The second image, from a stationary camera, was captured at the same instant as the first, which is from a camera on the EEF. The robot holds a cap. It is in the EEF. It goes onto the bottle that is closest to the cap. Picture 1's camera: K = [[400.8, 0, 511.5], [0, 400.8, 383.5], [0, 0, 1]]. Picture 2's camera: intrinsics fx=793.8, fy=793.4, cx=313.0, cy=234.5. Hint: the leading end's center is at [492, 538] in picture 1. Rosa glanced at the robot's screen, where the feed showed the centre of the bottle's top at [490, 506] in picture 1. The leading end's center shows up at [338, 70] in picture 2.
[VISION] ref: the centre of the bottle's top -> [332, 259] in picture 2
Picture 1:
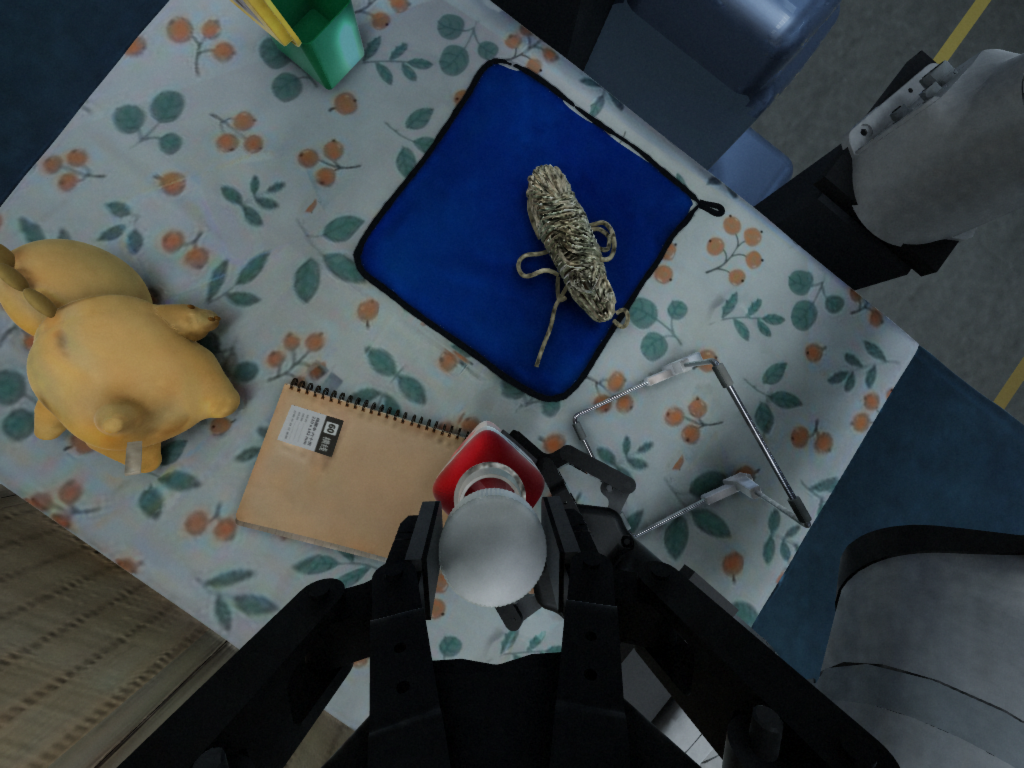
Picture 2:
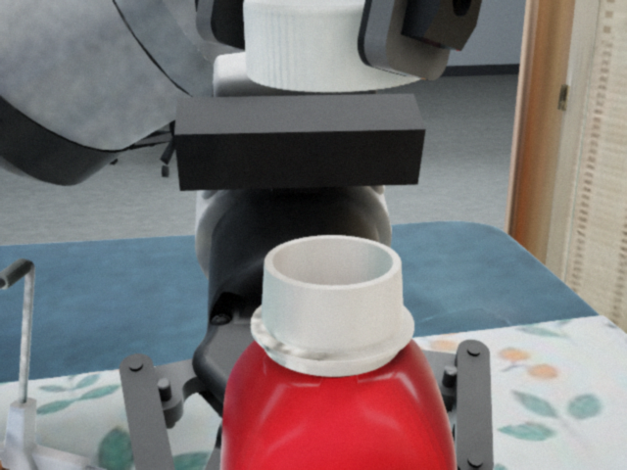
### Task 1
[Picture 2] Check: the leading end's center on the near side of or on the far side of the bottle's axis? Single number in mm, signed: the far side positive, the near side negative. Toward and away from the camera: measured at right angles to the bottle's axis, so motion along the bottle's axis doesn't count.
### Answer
1.4

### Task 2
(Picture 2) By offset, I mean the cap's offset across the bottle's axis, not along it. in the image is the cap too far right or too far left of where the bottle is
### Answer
too far right

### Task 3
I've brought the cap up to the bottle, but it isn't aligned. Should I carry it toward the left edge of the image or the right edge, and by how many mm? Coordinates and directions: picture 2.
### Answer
The left edge, 1.0 mm

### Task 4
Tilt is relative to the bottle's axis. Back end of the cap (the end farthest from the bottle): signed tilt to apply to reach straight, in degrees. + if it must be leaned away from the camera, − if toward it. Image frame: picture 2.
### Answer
3°

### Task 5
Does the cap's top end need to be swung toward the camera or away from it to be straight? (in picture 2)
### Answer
The top end needs to be swung away from the camera.

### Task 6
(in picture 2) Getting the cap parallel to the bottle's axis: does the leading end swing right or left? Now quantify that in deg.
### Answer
Left, 1°
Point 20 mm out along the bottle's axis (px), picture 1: [491, 517]
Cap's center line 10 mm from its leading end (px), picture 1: [492, 545]
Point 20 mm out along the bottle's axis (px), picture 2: [333, 179]
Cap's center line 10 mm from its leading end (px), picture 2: [337, 25]
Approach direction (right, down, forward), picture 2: [0.00, 0.94, 0.35]
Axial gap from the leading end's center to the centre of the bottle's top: 44.8 mm
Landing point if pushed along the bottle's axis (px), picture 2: [336, 256]
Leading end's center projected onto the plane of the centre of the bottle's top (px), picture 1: [490, 509]
